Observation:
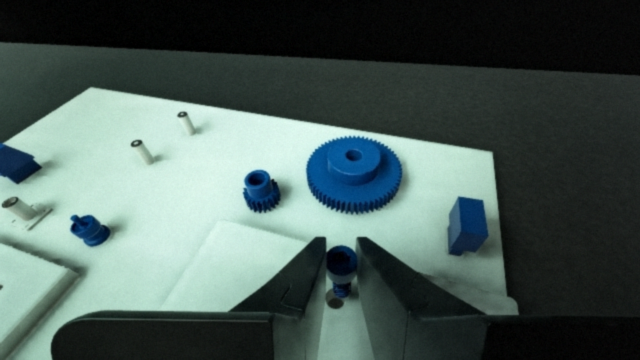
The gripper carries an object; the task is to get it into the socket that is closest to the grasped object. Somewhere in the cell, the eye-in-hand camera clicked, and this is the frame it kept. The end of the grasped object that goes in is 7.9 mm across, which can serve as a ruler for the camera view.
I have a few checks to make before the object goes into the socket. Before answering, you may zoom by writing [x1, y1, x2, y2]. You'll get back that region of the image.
[300, 240, 400, 340]
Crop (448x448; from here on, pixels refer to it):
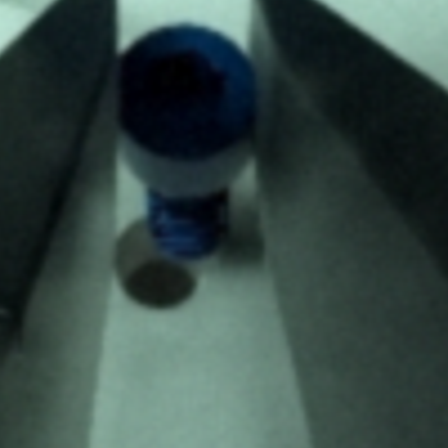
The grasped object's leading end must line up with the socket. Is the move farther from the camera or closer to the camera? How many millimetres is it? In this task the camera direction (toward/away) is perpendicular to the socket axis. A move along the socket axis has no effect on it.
closer, 2 mm
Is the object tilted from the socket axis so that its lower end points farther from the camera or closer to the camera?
closer
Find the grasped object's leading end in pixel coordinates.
(188, 220)
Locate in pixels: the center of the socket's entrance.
(159, 259)
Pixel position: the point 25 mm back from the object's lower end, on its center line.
(184, 103)
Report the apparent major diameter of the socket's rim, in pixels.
93 px
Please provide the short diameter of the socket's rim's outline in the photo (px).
89 px
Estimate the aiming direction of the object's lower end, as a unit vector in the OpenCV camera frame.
[0.07, 0.68, 0.73]
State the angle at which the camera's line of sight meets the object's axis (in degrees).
22°
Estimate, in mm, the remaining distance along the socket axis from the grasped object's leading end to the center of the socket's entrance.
4 mm
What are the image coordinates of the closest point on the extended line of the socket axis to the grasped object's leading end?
(158, 245)
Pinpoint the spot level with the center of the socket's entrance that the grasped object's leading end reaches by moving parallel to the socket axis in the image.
(187, 235)
